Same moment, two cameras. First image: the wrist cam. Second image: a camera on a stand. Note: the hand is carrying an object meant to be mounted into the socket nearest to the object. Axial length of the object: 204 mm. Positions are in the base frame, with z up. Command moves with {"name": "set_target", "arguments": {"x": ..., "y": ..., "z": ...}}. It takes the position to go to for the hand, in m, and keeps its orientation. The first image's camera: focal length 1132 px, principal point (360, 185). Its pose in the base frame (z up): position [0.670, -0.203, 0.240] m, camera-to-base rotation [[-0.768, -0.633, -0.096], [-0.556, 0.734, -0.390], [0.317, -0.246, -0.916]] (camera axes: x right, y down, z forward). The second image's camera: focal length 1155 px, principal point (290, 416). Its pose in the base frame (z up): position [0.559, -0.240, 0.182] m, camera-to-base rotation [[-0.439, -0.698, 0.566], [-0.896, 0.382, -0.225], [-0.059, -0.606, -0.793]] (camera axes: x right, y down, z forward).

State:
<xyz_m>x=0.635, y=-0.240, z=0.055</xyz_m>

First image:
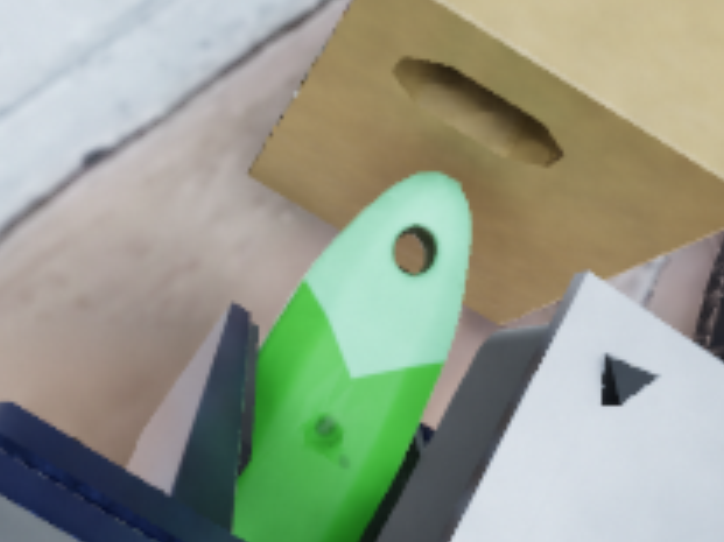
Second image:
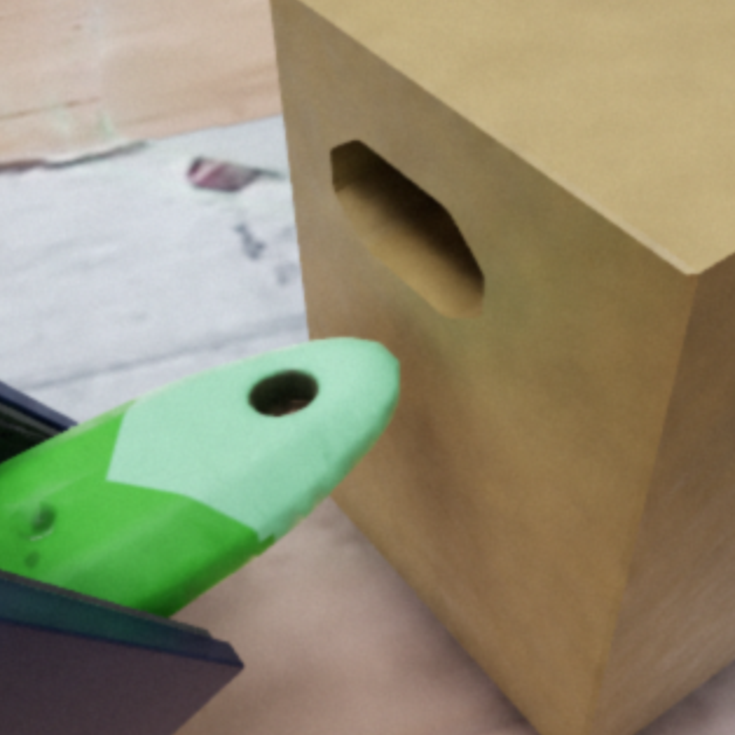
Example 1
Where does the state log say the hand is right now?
x=0.635, y=-0.240, z=0.055

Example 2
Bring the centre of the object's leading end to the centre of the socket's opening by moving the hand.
{"name": "set_target", "arguments": {"x": 0.640, "y": -0.244, "z": 0.072}}
